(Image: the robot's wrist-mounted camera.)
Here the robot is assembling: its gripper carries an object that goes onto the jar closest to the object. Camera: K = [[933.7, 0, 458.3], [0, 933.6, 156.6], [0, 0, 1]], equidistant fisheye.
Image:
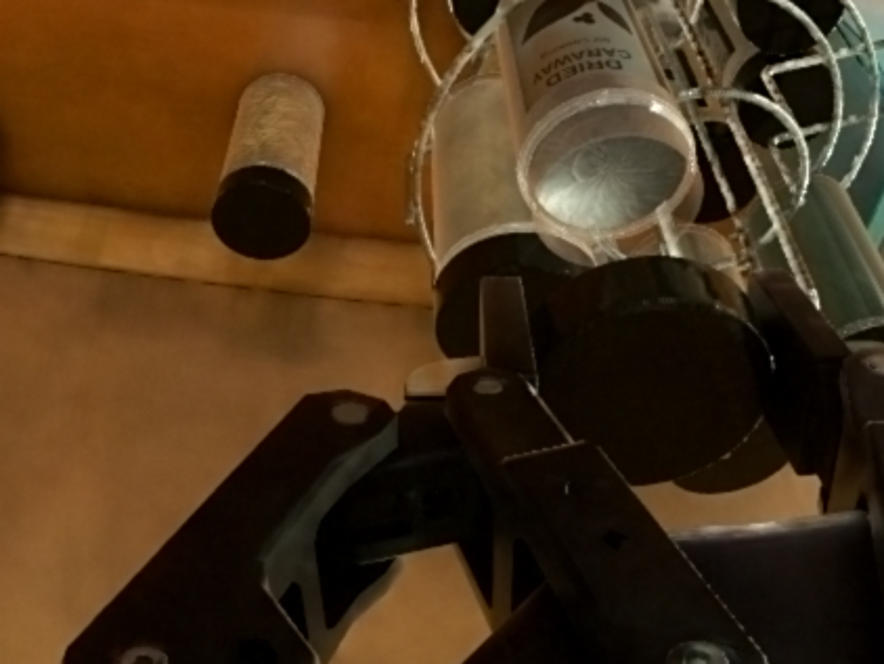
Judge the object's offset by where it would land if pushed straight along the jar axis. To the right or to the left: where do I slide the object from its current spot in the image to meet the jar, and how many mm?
To the right, 4 mm
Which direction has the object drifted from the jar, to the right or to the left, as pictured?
It has drifted to the left.
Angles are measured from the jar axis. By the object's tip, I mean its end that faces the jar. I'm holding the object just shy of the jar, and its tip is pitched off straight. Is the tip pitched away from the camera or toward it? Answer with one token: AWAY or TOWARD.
AWAY
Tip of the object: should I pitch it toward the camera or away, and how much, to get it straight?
Toward, 8°
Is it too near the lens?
Yes
